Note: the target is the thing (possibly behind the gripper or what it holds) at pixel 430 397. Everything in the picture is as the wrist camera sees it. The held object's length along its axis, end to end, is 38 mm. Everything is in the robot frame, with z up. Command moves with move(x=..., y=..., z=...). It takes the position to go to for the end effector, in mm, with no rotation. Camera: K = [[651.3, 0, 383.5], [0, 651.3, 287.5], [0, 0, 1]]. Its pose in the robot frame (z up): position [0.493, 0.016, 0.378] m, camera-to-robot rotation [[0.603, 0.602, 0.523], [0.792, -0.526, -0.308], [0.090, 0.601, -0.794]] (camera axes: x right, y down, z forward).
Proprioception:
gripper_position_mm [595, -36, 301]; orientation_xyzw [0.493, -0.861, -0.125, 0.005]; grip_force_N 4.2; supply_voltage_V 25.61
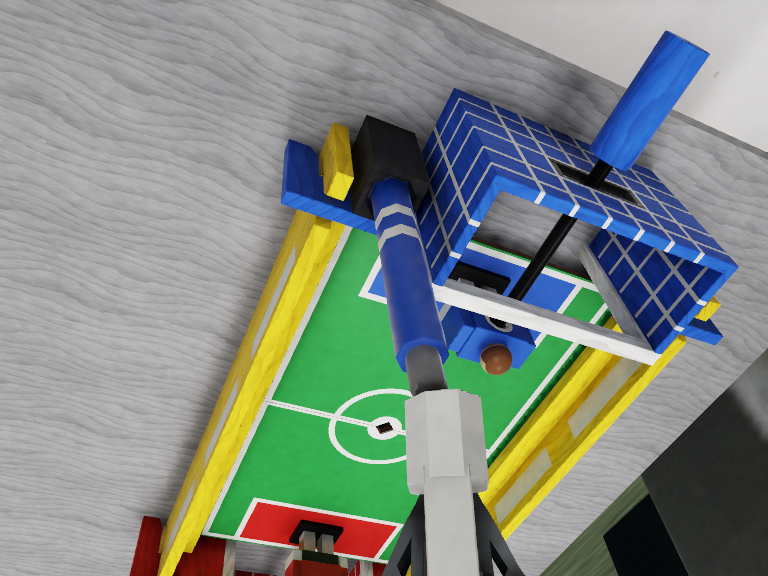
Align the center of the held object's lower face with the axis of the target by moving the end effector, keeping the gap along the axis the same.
move(x=595, y=-39, z=301)
